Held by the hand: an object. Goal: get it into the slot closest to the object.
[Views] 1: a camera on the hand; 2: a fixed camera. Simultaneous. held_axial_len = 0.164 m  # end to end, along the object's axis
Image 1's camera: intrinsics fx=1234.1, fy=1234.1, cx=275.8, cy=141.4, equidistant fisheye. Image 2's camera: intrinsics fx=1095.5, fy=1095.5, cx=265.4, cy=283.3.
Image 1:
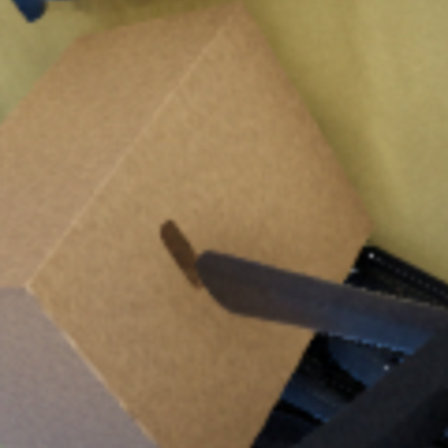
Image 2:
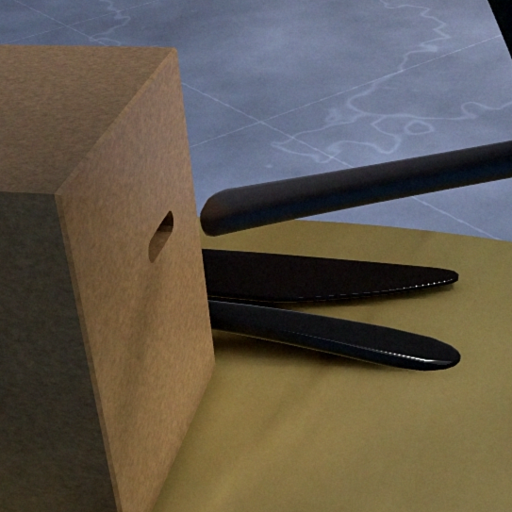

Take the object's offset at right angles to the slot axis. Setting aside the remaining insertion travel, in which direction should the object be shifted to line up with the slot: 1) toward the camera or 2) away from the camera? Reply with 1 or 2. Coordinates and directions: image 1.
2
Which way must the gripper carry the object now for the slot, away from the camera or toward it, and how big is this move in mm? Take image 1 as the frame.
Away from the camera, 3 mm.
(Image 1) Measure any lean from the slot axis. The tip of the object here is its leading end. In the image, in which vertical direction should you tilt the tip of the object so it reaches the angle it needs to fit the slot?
Down
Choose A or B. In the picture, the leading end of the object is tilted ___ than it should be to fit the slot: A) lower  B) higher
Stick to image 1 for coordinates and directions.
B
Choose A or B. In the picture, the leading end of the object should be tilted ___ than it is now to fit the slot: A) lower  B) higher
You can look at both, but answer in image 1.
A
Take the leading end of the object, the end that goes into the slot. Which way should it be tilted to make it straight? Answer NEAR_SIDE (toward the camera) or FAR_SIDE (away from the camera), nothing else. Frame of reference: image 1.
NEAR_SIDE
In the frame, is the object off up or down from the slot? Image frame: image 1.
down
